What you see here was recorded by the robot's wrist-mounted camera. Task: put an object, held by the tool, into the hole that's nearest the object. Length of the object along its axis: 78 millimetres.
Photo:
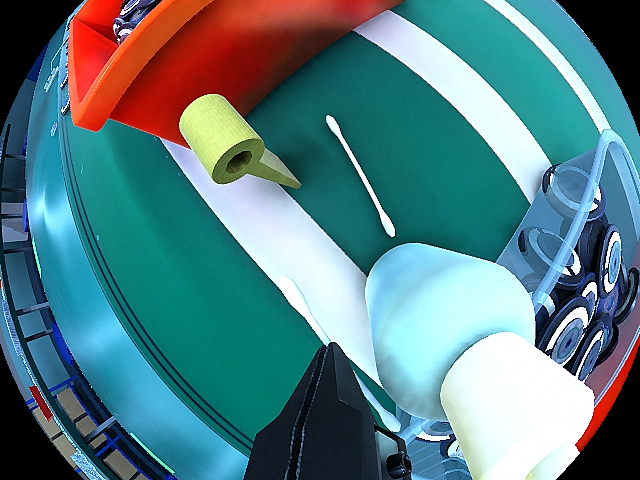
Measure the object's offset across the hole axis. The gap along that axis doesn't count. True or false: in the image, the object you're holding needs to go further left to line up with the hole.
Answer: False

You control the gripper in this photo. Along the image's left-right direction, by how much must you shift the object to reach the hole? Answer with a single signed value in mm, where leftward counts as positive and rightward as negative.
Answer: -10.9 mm

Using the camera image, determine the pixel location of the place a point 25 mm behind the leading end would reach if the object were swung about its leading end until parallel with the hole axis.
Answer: (332, 335)

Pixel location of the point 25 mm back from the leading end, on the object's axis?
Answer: (326, 340)

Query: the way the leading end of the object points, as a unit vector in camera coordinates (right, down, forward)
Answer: [-0.55, -0.83, 0.04]

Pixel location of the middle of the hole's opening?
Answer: (239, 162)

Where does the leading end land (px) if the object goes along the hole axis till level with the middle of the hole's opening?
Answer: (220, 195)

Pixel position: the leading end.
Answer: (281, 275)

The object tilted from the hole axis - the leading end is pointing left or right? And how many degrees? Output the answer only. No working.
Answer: 6° right

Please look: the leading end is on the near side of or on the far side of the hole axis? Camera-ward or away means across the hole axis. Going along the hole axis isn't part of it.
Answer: far side

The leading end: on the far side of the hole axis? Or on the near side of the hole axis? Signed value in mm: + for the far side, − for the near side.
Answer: 10.4

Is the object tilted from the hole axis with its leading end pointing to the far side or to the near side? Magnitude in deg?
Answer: 1° to the near side
